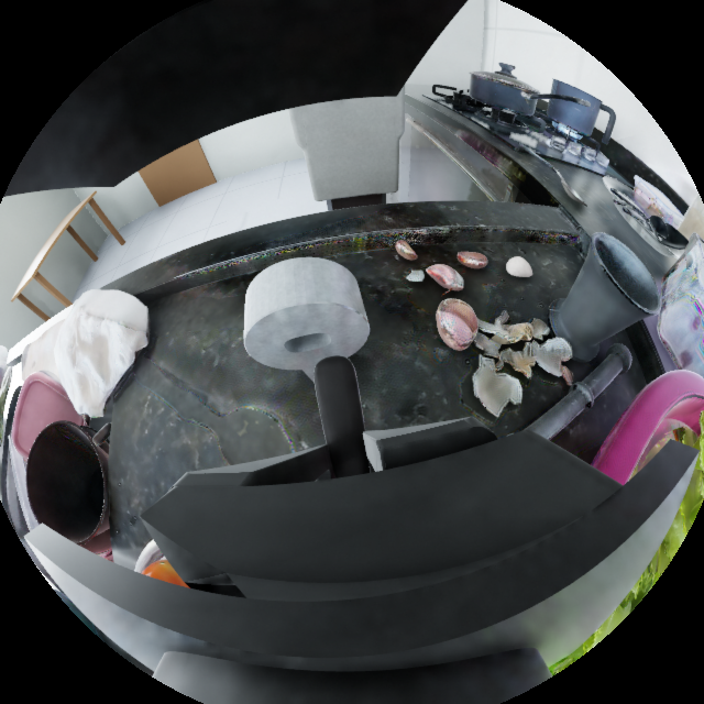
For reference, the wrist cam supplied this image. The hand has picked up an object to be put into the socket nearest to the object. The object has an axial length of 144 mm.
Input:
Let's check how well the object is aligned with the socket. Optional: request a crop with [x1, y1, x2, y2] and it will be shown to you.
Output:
[260, 300, 450, 490]
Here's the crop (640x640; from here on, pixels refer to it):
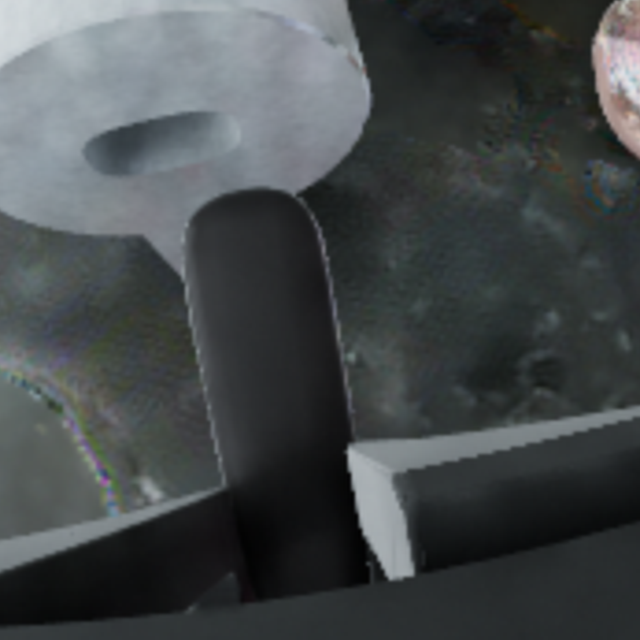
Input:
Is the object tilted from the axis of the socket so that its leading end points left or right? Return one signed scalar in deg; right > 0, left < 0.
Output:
-0.3
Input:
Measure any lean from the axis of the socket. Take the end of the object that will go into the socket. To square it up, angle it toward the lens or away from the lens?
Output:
Away from the lens
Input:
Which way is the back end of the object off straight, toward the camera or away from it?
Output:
Away from the camera, by 12.8°.
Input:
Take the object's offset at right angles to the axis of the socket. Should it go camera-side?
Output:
Yes.
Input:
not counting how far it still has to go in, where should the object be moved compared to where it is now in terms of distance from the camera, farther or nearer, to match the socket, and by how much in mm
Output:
nearer, 1.9 mm
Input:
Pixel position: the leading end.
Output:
(242, 192)
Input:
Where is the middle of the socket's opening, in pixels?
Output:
(162, 145)
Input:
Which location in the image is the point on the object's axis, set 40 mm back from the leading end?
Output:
(295, 490)
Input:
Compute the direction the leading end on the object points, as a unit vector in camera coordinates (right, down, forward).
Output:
[-0.18, -0.95, 0.24]
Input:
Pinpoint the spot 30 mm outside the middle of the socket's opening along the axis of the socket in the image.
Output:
(191, 357)
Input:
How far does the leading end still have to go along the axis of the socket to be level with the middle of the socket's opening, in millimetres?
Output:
8.0 mm
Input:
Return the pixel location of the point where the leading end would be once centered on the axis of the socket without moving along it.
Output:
(168, 197)
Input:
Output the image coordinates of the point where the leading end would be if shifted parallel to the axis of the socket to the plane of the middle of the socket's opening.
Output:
(233, 141)
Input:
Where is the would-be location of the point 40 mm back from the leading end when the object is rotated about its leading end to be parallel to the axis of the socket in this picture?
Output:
(297, 489)
